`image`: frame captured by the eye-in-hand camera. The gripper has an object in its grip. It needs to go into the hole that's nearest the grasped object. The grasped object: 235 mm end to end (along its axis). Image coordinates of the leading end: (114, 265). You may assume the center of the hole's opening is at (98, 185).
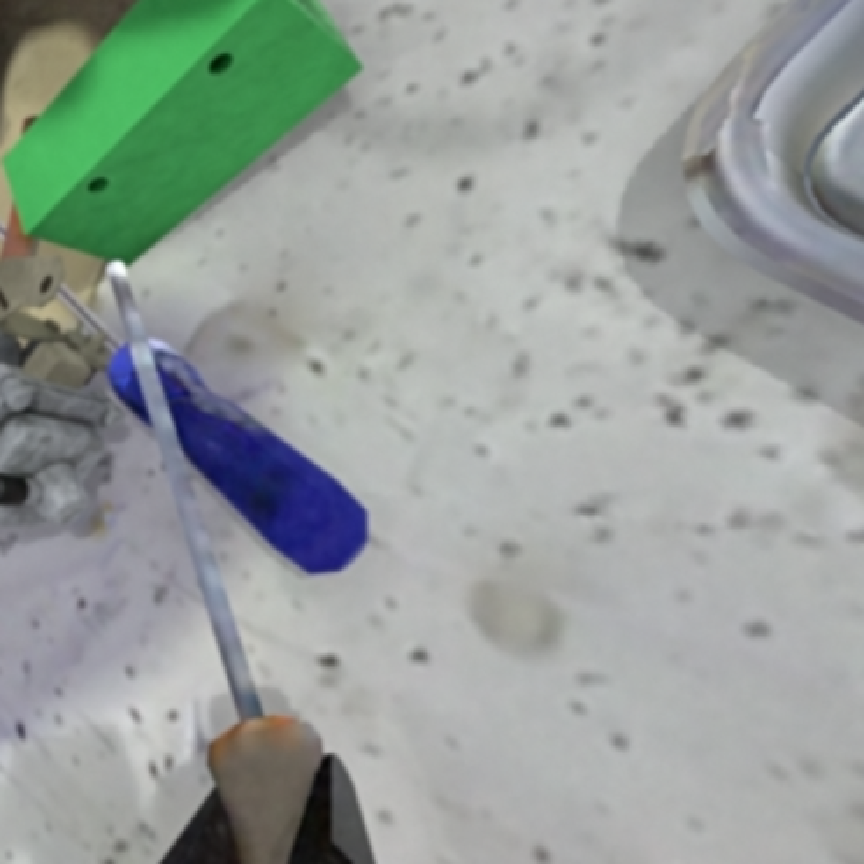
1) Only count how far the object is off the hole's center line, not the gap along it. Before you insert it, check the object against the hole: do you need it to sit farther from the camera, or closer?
Closer

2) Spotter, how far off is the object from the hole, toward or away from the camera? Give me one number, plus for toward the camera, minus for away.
-8.0 mm

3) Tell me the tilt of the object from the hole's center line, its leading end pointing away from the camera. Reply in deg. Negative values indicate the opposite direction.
9

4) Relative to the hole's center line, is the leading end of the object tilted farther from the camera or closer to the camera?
Farther

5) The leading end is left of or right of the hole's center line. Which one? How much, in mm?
4.1 mm left

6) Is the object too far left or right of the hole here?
left

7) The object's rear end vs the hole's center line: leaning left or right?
Left
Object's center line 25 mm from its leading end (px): (131, 326)
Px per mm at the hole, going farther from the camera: 2.0
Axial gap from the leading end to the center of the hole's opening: 25.9 mm
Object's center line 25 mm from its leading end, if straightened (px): (139, 330)
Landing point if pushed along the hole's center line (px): (91, 204)
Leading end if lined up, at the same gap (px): (122, 247)
